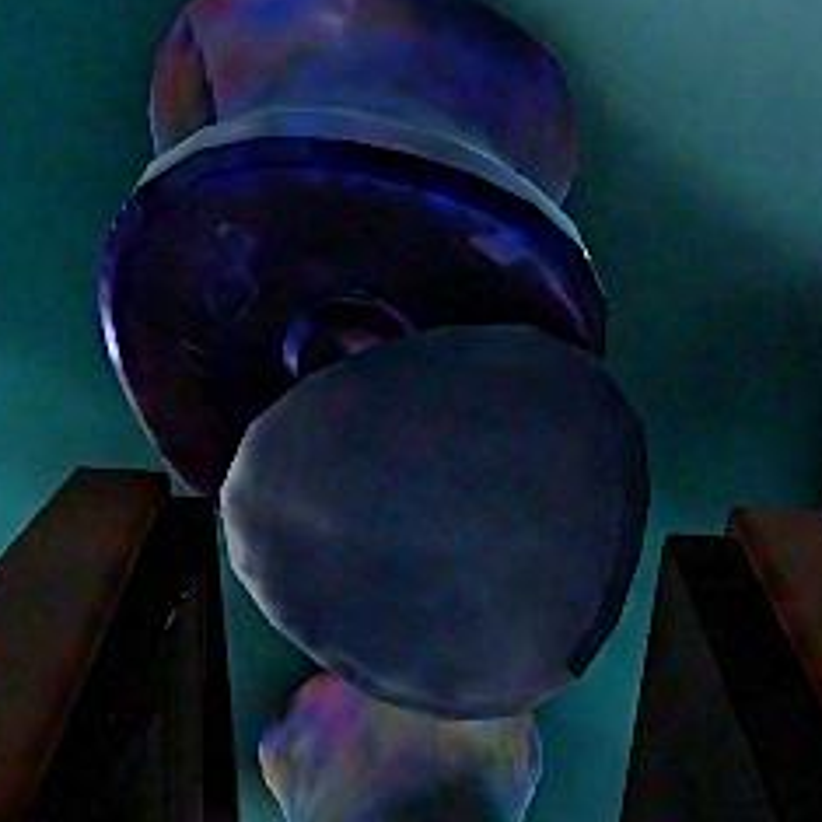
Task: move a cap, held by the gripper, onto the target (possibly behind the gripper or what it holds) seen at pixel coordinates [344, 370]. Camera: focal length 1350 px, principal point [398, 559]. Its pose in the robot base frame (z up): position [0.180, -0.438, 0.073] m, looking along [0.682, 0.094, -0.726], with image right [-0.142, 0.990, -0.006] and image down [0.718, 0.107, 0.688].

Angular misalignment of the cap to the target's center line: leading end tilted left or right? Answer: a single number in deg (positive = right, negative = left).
0
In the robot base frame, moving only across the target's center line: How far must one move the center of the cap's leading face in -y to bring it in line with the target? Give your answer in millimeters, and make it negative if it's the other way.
5.6
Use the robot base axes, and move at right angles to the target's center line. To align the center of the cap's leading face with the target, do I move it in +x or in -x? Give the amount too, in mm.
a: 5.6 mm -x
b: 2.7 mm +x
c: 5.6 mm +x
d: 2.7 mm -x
a
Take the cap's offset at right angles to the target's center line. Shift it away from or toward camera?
Toward
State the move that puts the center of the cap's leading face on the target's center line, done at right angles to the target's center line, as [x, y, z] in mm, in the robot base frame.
[-5.6, -5.6, 0.0]
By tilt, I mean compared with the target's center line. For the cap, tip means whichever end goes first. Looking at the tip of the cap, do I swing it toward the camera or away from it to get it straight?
Toward
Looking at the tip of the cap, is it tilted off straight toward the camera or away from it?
Away
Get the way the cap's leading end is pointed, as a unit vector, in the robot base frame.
[0.35, 0.05, -0.93]
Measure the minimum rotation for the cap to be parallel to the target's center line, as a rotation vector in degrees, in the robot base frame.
[-3, 21, 0]
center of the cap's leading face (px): [444, 521]
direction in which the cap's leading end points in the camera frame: [0.01, -0.38, 0.92]
